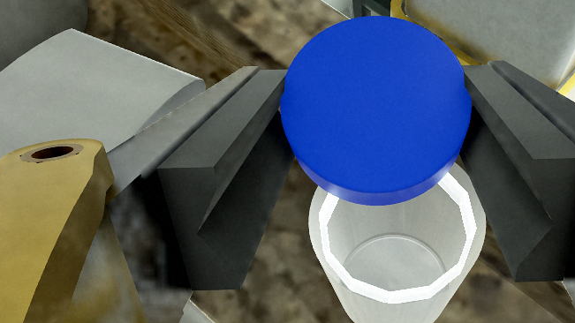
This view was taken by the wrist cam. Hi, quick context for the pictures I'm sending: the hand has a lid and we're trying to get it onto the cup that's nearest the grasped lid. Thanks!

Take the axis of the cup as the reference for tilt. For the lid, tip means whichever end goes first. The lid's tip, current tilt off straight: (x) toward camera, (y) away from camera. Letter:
y
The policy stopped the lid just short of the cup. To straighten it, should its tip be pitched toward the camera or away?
Its tip should be pitched toward the camera.
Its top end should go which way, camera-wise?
Away from the camera.
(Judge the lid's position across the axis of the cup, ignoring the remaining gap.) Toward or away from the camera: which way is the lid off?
Away from the camera
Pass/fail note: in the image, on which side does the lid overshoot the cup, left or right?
Left
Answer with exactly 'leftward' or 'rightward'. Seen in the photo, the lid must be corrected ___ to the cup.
rightward
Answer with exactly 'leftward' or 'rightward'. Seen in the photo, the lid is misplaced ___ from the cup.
leftward
